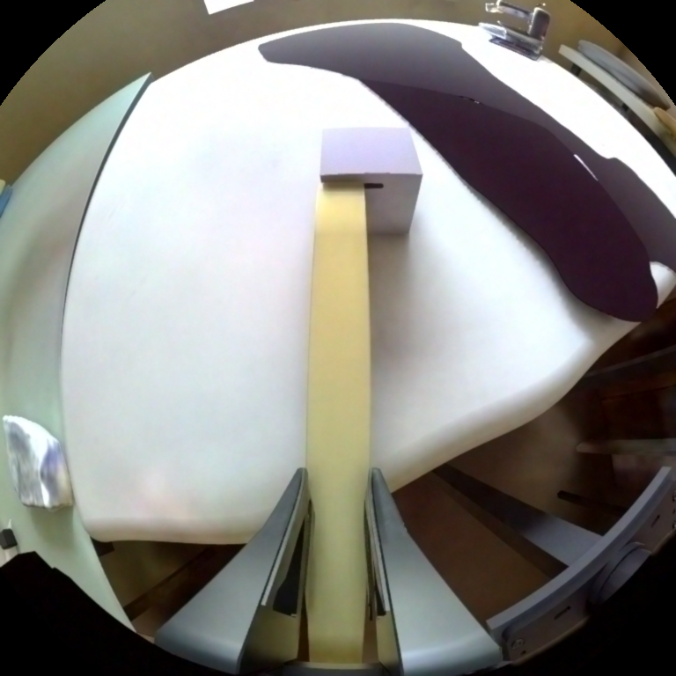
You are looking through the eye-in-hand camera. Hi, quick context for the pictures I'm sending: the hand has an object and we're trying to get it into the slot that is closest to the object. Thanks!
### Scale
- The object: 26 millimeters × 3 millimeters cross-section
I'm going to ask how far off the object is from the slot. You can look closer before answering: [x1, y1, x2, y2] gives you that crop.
[280, 150, 440, 310]
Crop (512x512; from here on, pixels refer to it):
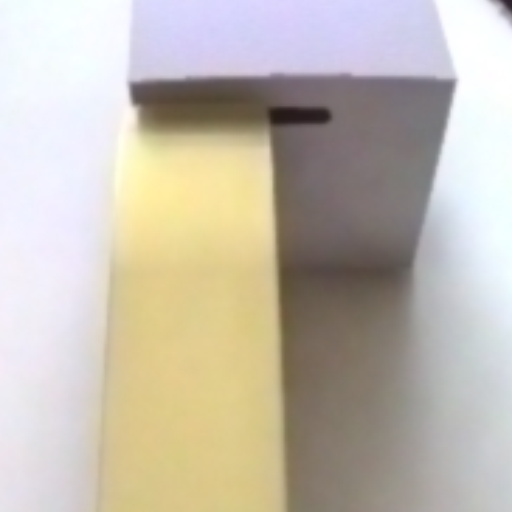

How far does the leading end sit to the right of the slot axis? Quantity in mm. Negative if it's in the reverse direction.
-10.9

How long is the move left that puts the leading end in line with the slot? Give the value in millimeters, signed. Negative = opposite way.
-10.9

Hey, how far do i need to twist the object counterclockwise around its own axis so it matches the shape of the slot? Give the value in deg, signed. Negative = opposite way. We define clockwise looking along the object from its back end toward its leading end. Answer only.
+1

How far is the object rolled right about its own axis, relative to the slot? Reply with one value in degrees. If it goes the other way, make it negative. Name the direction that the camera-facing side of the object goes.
+1

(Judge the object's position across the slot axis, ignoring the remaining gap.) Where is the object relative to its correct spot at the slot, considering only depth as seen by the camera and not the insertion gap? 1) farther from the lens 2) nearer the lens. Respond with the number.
2

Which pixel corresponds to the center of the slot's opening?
[255, 116]

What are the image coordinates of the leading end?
[194, 109]

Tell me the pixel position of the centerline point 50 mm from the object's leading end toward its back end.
[192, 337]

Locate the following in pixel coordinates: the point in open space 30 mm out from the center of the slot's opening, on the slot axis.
[263, 241]

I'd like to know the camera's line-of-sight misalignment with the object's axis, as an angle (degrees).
43°

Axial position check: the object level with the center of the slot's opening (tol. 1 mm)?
yes

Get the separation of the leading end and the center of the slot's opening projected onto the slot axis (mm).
0.6 mm

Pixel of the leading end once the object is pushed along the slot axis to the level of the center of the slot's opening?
[194, 107]

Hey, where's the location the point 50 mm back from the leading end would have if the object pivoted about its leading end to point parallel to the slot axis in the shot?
[197, 337]
